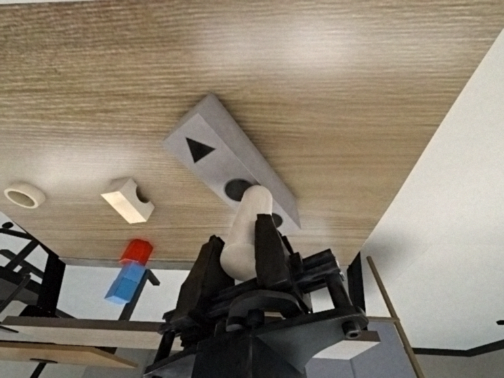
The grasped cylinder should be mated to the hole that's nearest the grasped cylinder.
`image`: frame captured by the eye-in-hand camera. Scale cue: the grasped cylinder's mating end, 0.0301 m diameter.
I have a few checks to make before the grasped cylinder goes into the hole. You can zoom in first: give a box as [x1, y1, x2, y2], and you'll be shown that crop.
[170, 140, 340, 310]
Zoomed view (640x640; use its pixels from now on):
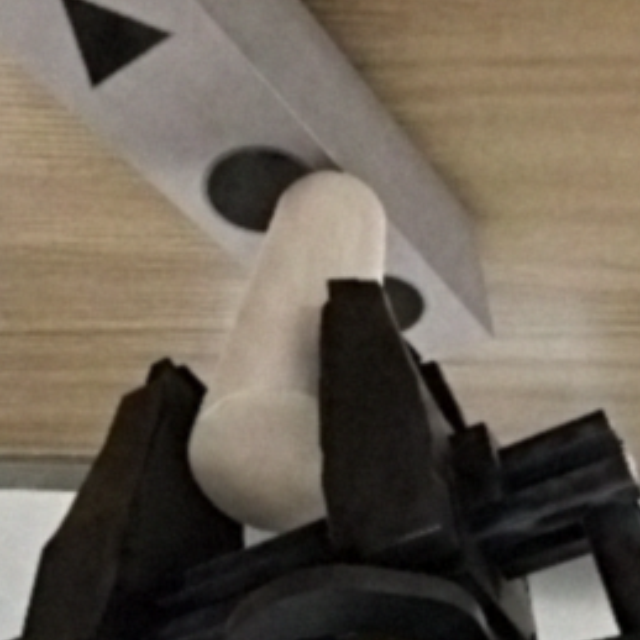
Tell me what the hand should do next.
Swing the grasped cylinder's tail end 6° right and 19° farther from the camera, pivoting on its leading end. Shift the grasped cylinder 19 mm left. Then guide it straight in.
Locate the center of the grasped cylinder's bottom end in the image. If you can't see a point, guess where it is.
(330, 221)
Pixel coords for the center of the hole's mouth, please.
(261, 193)
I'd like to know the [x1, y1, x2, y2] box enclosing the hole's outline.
[207, 150, 316, 232]
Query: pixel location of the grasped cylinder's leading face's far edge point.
(323, 269)
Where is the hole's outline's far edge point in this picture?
(260, 231)
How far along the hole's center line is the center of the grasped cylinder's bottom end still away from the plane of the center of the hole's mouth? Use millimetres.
9 mm
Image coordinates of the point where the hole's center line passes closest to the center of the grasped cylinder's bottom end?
(259, 214)
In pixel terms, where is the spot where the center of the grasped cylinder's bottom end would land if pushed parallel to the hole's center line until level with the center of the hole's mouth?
(330, 199)
